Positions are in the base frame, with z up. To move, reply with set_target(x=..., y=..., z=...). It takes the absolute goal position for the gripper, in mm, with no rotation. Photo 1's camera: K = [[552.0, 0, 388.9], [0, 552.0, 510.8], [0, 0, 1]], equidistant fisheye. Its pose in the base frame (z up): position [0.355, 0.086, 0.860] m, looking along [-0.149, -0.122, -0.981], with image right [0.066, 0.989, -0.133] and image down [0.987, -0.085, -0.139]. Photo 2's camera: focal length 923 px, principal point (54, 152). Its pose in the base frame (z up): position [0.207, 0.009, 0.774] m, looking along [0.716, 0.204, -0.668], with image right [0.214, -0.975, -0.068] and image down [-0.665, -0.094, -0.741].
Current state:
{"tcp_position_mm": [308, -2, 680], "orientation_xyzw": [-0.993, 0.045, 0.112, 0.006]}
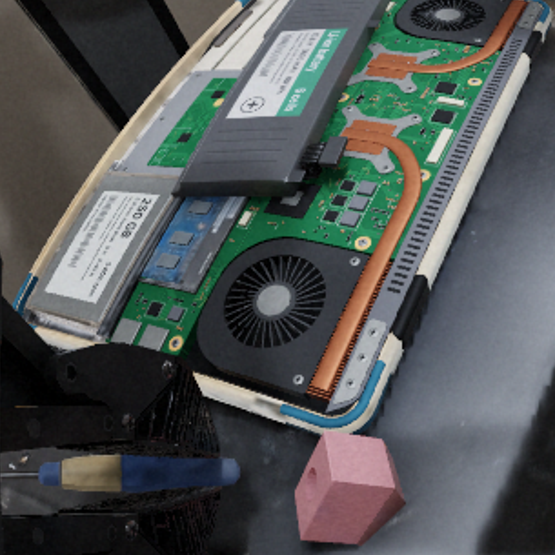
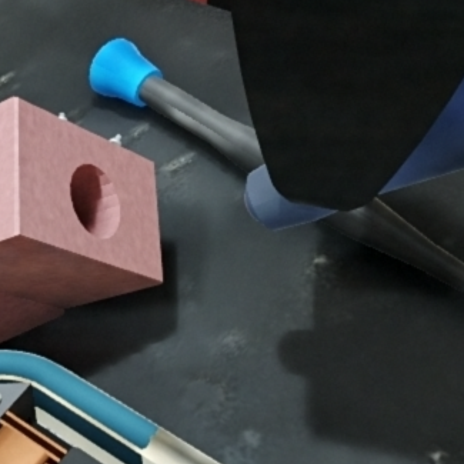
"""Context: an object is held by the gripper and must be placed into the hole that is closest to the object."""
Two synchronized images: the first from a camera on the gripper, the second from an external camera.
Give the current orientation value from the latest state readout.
[-0.993, 0.045, 0.112, 0.006]

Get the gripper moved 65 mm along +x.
set_target(x=373, y=-2, z=680)
